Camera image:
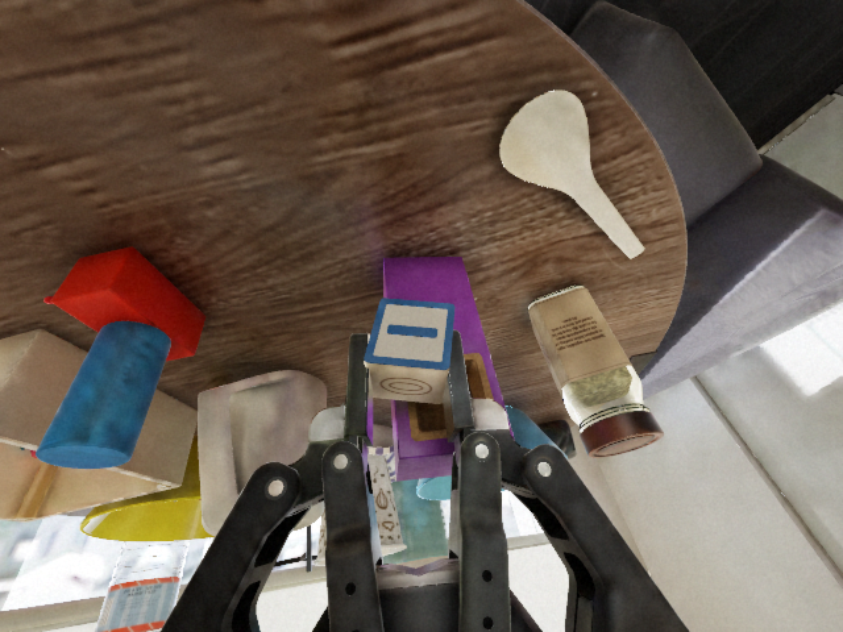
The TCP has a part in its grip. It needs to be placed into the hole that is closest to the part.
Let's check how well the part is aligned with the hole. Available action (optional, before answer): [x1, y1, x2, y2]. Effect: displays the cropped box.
[270, 280, 500, 510]
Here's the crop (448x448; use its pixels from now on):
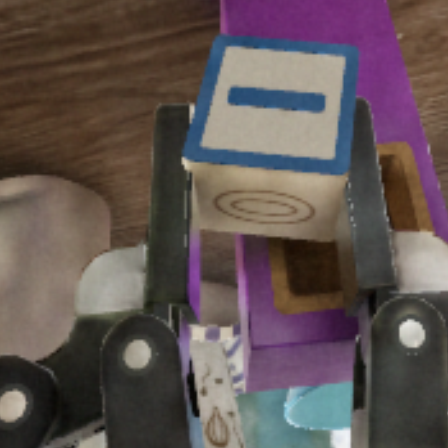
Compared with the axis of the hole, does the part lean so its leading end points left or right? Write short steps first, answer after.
Leading end at x=274, y=176
30 mm back along its center line: x=274, y=95
If it were straight, that would be at x=285, y=95
The difference has a component of 10.8 px left
At about 5.29 px/mm, that's 10.8 / 5.29 = 2.0 mm
Its back end leans asin(2.0 / 30) = 4° that way, so its leading end points right
Answer: right
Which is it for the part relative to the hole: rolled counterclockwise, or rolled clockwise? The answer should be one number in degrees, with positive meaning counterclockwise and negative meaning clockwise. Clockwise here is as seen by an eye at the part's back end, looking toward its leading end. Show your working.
Across its leading end, its midline runs from x=210, y=168 to x=340, y=184
Matched to the hole, that would run from x=209, y=183 to x=339, y=170
So it's rolled about 14° clockwise
Answer: -14
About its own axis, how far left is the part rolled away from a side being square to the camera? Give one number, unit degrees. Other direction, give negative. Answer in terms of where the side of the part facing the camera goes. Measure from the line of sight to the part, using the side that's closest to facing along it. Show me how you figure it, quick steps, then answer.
Across its leading end, its midline runs from x=210, y=168 to x=340, y=184
Square to the camera, that would run from x=209, y=177 to x=340, y=175
So it's rolled about 9° left
Answer: 9
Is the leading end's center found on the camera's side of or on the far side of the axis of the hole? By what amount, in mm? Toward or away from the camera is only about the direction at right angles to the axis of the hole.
far side, 4.2 mm
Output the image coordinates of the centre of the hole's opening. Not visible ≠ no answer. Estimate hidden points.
x=349, y=219
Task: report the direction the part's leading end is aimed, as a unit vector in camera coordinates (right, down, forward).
[-0.02, 0.63, 0.77]
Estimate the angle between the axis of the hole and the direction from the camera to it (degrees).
28°
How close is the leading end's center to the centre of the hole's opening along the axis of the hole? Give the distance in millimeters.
3.5 mm
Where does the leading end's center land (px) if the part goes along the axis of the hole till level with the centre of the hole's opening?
x=273, y=184
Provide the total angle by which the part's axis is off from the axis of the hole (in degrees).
4°
